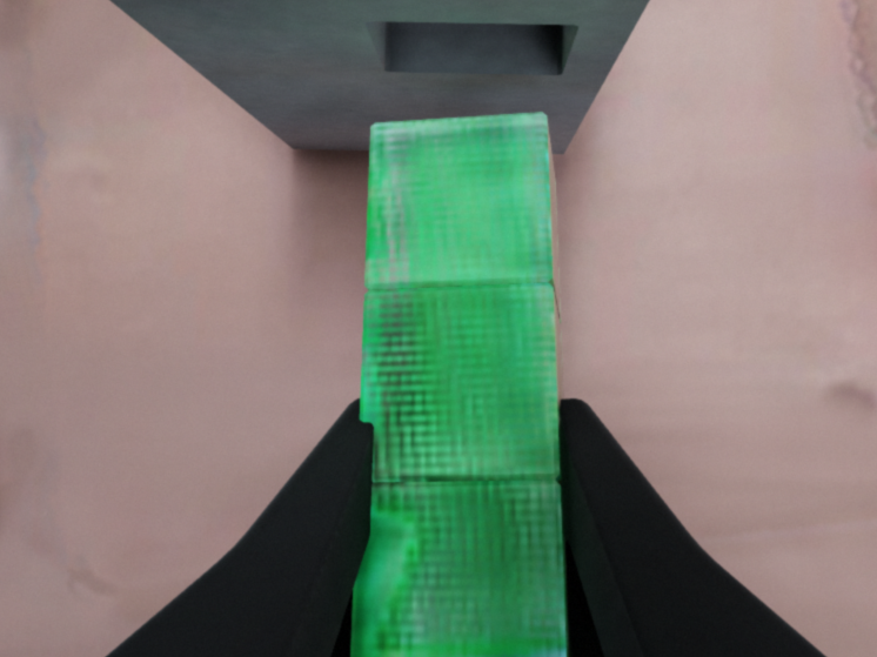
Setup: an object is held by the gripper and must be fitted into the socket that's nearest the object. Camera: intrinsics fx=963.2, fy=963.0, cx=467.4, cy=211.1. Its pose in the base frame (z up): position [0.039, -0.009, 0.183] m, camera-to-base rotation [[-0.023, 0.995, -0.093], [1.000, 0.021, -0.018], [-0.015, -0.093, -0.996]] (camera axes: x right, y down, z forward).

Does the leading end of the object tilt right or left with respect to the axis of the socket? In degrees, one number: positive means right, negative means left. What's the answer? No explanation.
-1
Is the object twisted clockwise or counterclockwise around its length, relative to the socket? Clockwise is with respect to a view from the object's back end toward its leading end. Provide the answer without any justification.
counterclockwise
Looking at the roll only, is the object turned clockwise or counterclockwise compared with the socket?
counterclockwise
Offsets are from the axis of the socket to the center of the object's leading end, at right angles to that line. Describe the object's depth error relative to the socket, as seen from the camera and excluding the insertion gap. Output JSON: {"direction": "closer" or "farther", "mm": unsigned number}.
{"direction": "farther", "mm": 10.3}
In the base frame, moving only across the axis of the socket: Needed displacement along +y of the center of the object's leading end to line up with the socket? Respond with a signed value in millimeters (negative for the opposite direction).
0.3
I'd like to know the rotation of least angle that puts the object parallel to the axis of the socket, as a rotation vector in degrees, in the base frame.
[0, 16, -2]
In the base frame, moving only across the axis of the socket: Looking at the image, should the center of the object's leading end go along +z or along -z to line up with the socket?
+z
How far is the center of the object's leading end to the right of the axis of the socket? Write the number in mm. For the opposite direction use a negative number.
-0.2
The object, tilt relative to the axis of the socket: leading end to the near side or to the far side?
far side
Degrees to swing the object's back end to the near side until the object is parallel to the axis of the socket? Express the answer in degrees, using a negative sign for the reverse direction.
-16
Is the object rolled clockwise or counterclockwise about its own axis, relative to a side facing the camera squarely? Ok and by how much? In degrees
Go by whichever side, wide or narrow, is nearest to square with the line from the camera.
counterclockwise, 8 degrees
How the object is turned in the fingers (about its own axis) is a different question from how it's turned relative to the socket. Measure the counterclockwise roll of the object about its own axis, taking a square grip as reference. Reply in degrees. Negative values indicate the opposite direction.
7
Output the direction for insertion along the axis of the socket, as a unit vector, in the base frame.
[-1.00, 0.00, 0.00]
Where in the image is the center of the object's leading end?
(468, 152)
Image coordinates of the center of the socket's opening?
(472, 50)
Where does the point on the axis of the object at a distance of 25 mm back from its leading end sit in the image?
(469, 353)
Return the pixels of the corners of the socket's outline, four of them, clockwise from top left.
(363, 21), (579, 25), (561, 75), (385, 71)
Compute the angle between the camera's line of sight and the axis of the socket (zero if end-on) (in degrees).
75 degrees
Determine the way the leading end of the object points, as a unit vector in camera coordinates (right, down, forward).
[0.00, -0.93, 0.36]
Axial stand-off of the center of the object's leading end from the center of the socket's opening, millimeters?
10.0 mm
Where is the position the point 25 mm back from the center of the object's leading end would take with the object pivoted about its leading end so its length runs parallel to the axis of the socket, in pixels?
(464, 358)
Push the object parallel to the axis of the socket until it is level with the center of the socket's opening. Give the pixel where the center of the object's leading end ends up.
(470, 72)
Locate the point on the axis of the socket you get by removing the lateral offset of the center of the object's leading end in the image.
(470, 138)
